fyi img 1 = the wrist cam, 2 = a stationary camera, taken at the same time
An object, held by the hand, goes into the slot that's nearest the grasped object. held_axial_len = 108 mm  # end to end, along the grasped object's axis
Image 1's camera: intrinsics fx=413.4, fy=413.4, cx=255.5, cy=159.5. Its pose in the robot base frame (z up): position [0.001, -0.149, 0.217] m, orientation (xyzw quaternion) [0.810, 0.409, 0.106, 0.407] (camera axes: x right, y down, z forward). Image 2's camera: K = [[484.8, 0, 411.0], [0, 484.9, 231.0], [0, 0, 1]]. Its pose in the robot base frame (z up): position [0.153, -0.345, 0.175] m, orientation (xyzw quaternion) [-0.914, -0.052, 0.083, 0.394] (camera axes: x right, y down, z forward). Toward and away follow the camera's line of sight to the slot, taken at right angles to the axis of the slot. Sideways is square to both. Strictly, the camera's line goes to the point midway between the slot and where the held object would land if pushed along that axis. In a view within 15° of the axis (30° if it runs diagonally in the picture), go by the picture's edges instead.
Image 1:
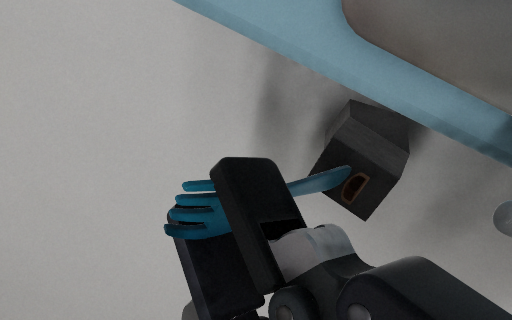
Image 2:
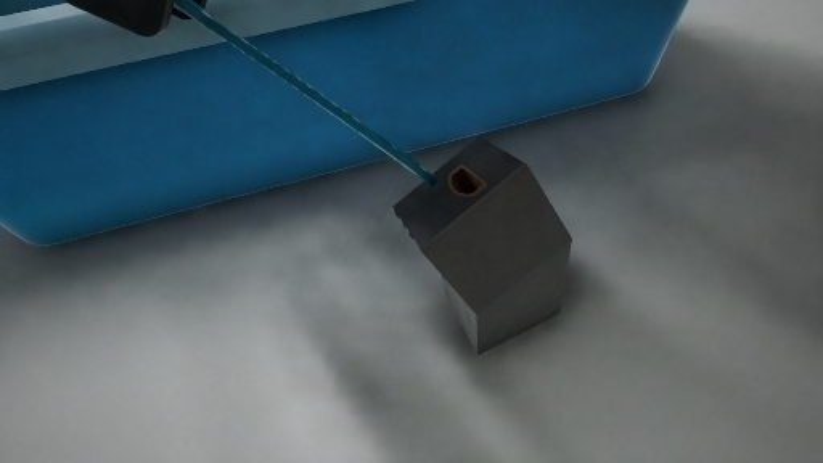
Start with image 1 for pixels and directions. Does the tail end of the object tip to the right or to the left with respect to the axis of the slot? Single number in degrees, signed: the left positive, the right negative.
17
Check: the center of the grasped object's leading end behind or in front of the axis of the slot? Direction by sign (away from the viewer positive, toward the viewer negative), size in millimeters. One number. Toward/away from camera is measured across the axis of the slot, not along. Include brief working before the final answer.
Image 1: leading end at [346, 173], slot at [352, 187]
Image 2: leading end at [435, 182], slot at [463, 182]
Let g be the gap along the axis, d the offset away from image 1's camera, and s the offset to the right in image 1
s ≈ -5.8 mm
In image 1 it looks -4.3 mm out along the axis: 0.51 g + 0.86 d + 0.02 s = -4.3
In image 2 it looks 4.9 mm out along the axis: 0.87 g - 0.49 d + 0.09 s = 4.9
Solving: g = 2.6 mm, d = -6.4 mm
So: -6.4
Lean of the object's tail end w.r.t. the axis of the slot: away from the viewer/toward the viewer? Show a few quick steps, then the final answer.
Leading end at [346, 173]
50 mm back along its center line: [289, 186]
If it were straight, that would be at [311, 227]
The difference has a component of 18.3 px toward the viewer
At about 2.12 px/mm, that's 18.3 / 2.12 = 8.6 mm
Its tail end leans asin(8.6 / 50) = 10° that way, so its leading end points away from the viewer
So: toward
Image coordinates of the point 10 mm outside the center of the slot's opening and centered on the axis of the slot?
[347, 196]
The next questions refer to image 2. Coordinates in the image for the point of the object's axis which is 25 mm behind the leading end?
[364, 136]
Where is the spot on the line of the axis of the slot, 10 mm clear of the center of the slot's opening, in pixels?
[445, 157]
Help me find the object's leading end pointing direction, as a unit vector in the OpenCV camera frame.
[0.81, 0.49, 0.33]
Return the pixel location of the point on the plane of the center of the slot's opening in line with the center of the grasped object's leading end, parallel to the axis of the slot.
[439, 188]
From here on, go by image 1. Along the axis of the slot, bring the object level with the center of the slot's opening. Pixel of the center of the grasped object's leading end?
[348, 171]
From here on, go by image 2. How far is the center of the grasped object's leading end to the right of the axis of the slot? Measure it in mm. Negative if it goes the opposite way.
-6.7
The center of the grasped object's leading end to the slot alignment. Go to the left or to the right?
right
